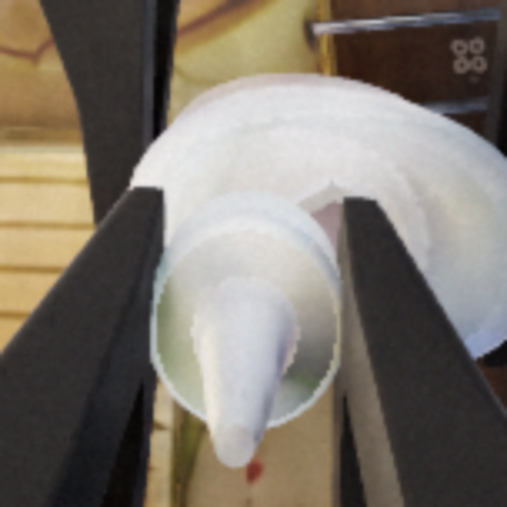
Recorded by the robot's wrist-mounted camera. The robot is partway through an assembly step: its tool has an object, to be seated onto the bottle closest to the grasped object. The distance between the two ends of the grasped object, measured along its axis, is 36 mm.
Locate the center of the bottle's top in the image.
(338, 255)
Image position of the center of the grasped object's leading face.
(249, 288)
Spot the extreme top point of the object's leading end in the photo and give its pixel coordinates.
(249, 190)
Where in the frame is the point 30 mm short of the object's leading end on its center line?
(238, 413)
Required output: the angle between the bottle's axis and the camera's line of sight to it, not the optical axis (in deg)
9.4°
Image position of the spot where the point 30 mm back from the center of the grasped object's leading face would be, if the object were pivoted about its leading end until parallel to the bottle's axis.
(242, 379)
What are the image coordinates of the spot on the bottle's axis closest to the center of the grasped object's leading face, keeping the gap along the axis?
(341, 263)
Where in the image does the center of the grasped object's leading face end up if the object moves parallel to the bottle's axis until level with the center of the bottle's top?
(249, 279)
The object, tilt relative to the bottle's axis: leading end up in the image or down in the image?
Up
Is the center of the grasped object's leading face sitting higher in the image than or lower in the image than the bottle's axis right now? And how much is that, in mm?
Lower, 2 mm
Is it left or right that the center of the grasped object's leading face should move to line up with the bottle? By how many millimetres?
Right, 8 mm
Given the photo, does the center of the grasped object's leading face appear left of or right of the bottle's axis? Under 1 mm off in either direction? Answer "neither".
Left
